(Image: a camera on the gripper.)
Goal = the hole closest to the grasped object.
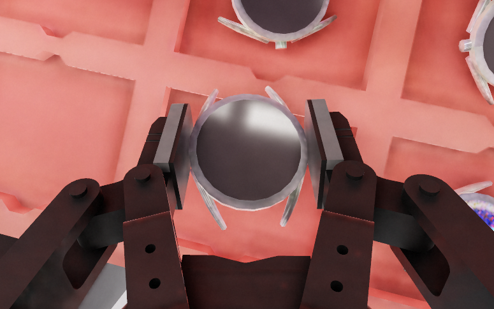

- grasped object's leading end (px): (246, 154)
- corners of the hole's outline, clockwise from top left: (167, 76), (360, 117), (321, 292), (131, 242)
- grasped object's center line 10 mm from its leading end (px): (248, 148)
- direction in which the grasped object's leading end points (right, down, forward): [0.01, 0.36, 0.93]
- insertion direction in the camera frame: [0.11, 0.02, 0.99]

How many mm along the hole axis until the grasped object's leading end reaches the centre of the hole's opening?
Hard to tell from nearly end-on: roughly 13 to 32 mm. A look from the side would settle it.
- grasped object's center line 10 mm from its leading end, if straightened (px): (246, 157)
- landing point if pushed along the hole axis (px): (248, 150)

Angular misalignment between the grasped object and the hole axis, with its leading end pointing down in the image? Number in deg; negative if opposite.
20.2

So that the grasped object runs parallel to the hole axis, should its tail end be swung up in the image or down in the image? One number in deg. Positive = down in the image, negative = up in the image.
20.2

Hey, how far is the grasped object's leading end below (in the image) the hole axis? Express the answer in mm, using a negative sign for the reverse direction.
-14.7

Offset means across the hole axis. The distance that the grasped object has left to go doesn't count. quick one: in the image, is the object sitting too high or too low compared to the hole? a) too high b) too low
a

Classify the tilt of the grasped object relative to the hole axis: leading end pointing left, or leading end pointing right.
left

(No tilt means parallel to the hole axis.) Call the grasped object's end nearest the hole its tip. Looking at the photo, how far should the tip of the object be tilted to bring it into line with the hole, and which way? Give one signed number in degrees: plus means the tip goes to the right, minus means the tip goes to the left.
5.1°

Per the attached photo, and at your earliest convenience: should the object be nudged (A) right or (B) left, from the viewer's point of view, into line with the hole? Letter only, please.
B

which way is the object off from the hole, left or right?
right
